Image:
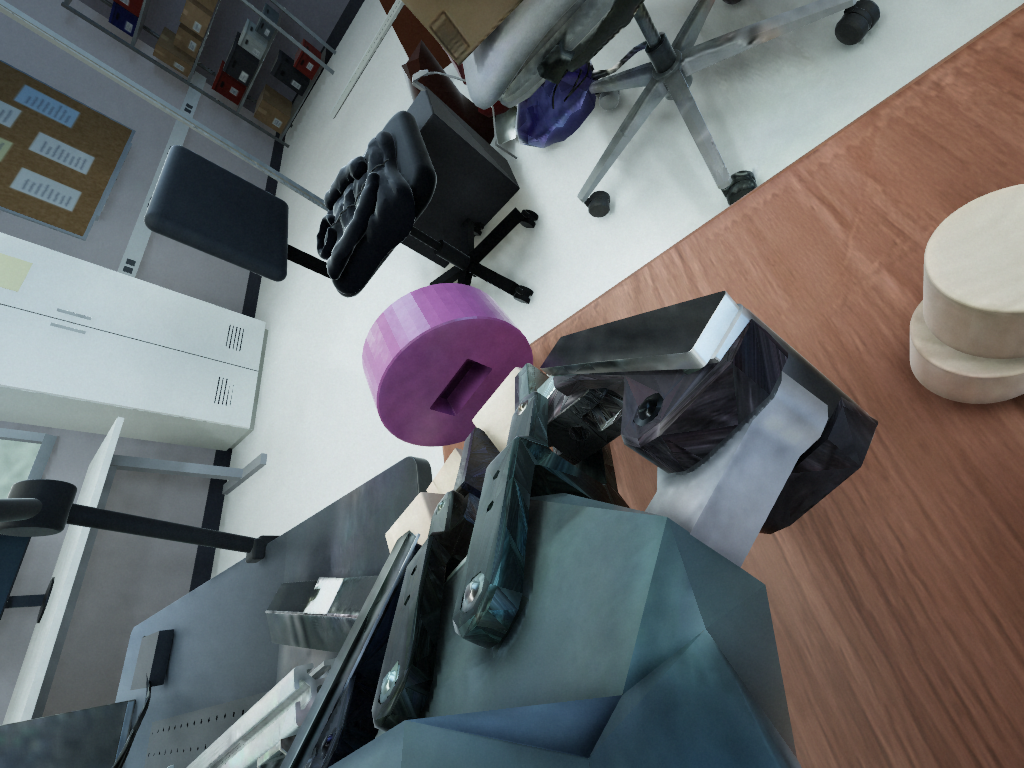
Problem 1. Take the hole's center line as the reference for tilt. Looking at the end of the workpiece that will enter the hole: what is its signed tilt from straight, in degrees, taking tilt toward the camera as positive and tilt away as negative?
13°
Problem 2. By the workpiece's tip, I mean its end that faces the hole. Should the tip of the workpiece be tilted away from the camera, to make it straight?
Yes
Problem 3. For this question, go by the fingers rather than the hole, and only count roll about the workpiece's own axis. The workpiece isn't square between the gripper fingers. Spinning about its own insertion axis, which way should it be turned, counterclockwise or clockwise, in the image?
counterclockwise
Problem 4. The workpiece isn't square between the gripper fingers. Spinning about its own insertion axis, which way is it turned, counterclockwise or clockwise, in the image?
clockwise
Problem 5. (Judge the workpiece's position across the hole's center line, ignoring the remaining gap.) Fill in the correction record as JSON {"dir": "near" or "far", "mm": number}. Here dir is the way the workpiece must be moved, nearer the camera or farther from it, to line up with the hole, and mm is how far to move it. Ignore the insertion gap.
{"dir": "far", "mm": 12.8}
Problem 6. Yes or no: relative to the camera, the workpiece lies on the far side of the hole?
No
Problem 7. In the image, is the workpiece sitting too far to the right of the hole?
Yes
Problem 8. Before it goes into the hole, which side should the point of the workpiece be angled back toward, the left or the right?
It should be angled back toward the right.
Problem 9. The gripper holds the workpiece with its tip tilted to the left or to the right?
The tip is tilted to the left.
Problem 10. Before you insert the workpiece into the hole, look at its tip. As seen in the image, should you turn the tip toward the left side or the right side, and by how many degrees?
The right side, 7 degrees
